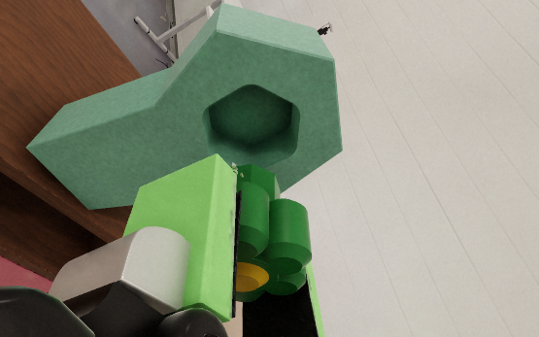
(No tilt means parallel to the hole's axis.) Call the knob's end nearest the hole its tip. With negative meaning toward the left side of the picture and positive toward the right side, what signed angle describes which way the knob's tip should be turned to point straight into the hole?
-5°
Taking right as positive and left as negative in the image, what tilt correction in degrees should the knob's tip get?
-5°
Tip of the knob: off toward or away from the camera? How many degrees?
Toward, 3°
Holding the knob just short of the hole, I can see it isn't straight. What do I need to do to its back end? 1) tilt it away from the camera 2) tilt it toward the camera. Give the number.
2
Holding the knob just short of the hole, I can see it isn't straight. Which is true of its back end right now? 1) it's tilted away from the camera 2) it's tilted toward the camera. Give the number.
1
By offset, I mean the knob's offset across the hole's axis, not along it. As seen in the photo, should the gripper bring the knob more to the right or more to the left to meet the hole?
It should bring it more to the right.
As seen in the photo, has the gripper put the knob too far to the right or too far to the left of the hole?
It has put it too far to the left.
